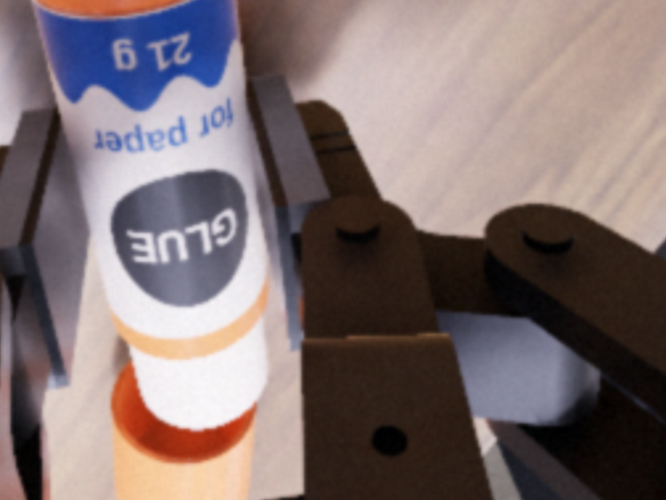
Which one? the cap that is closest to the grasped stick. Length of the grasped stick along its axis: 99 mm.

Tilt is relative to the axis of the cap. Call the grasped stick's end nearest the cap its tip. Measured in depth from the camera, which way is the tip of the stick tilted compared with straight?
Away from the camera
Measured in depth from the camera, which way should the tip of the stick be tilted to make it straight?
Toward the camera
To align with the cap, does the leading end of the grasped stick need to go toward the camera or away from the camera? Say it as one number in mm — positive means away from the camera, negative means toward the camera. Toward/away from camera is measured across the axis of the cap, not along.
-0.8
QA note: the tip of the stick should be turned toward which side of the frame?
Left
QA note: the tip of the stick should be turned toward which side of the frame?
Left
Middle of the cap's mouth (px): (184, 397)
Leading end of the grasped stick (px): (203, 369)
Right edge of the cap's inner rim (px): (250, 398)
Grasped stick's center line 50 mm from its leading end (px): (165, 160)
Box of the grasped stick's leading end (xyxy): [138, 317, 268, 429]
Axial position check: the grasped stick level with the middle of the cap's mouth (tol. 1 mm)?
No
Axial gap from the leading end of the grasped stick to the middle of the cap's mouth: 6.6 mm
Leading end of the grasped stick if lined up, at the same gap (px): (184, 372)
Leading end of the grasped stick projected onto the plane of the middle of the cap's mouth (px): (202, 393)
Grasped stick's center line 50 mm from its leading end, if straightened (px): (211, 150)
